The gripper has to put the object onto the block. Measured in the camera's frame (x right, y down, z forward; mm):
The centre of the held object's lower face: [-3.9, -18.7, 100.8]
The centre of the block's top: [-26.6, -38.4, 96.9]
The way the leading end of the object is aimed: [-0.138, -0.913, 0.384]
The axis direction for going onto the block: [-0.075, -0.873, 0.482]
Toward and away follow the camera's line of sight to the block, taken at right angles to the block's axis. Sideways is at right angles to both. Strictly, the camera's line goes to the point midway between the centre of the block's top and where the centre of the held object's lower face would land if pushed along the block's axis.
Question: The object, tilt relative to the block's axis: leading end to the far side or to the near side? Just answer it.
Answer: Near side

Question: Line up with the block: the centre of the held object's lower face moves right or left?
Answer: Left

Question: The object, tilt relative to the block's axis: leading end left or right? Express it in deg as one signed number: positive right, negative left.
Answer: -4

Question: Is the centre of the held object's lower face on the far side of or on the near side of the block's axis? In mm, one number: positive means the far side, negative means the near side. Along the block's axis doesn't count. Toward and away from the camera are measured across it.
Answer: 10
